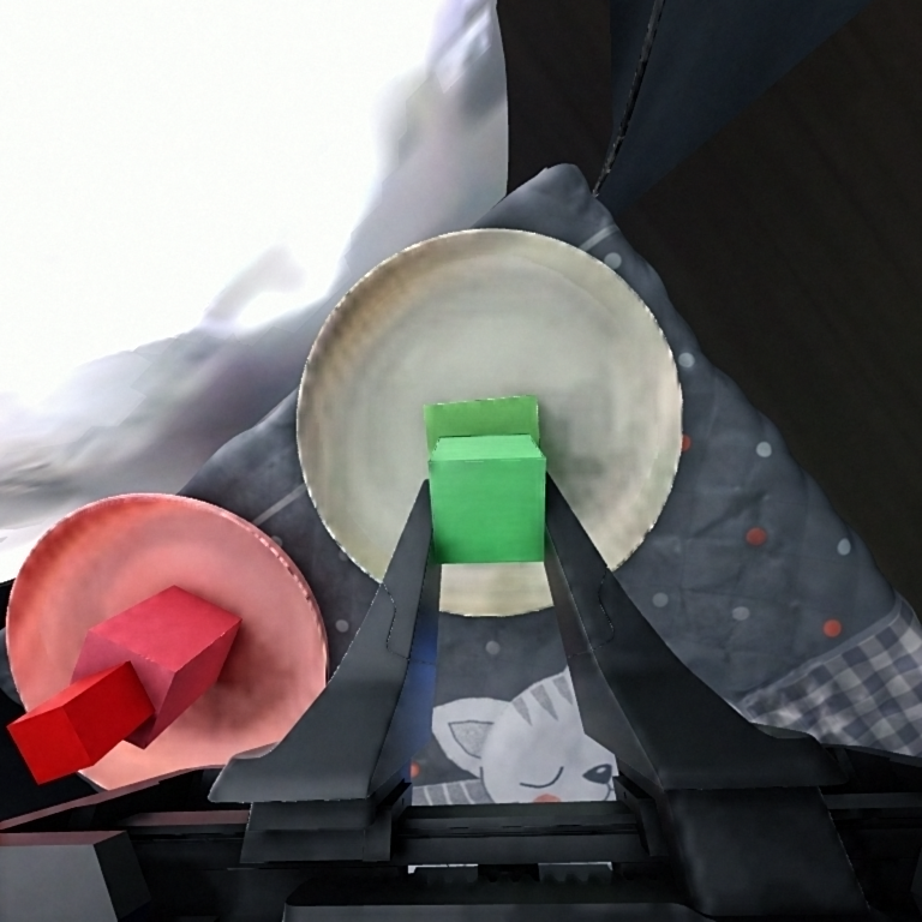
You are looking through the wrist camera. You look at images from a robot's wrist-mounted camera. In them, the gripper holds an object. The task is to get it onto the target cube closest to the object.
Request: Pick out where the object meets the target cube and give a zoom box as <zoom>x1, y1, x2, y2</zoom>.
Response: <zoom>340, 350, 590, 600</zoom>
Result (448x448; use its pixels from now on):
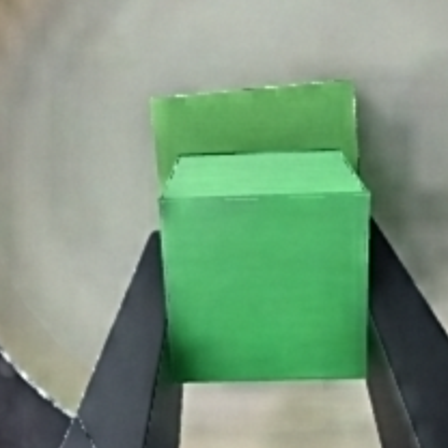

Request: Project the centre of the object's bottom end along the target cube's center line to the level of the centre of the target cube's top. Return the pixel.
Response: (260, 207)

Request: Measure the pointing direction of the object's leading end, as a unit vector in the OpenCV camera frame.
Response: [0.03, -0.27, 0.96]

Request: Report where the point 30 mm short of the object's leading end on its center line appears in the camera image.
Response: (266, 289)

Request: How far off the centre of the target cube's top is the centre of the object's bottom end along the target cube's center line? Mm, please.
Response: Can't tell exactly when looking along the axis: probably 21 to 38 mm. A look from the side would settle it.

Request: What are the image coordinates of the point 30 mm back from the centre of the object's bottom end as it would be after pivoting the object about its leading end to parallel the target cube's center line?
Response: (261, 257)

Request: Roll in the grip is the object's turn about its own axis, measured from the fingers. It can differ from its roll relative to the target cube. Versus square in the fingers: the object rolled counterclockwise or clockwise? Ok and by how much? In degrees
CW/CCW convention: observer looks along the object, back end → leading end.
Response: clockwise, 3°

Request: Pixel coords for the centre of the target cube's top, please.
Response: (259, 189)

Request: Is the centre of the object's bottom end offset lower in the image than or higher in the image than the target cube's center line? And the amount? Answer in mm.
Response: lower, 4.3 mm

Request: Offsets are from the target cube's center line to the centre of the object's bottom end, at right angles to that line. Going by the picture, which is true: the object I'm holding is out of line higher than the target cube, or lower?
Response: lower

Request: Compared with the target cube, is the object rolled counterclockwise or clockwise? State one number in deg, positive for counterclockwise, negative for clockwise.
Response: -3

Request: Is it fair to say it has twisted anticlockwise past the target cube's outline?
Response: No

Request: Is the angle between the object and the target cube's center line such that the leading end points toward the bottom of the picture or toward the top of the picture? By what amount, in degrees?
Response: up, 10°

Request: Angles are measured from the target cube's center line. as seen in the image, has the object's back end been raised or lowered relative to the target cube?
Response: it's been lowered.

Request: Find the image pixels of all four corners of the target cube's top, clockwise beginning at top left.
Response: (150, 98), (353, 78), (367, 280), (169, 294)

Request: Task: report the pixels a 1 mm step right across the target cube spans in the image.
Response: 4.1

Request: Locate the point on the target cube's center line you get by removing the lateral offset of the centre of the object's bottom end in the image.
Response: (259, 205)

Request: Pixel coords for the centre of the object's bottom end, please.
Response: (260, 227)

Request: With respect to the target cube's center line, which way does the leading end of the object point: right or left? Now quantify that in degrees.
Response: left, 2°

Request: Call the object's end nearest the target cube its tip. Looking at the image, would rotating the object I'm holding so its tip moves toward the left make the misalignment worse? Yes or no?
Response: Yes

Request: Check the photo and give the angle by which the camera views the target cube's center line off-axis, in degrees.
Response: 6°
